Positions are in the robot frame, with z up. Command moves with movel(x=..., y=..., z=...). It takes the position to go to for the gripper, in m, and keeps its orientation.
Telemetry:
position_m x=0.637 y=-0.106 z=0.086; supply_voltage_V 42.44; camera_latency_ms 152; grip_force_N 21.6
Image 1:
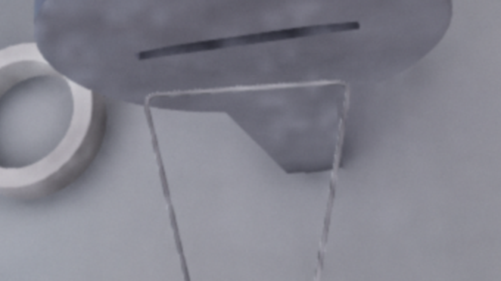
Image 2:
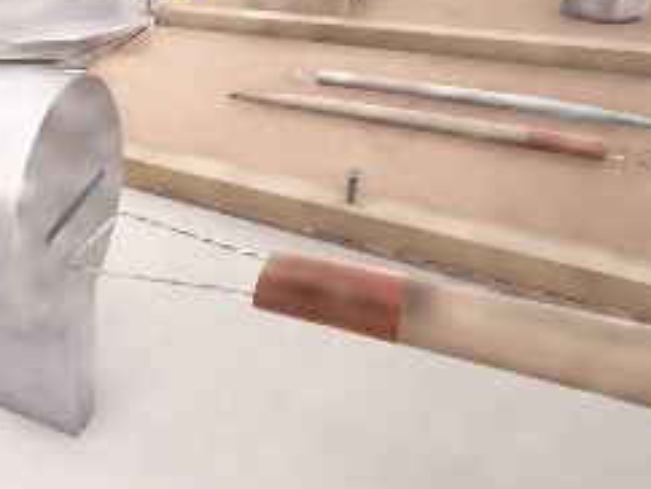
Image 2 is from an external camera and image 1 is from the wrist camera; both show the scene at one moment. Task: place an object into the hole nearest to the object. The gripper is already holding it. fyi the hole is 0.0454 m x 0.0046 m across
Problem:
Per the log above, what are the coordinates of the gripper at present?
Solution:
x=0.637 y=-0.106 z=0.086
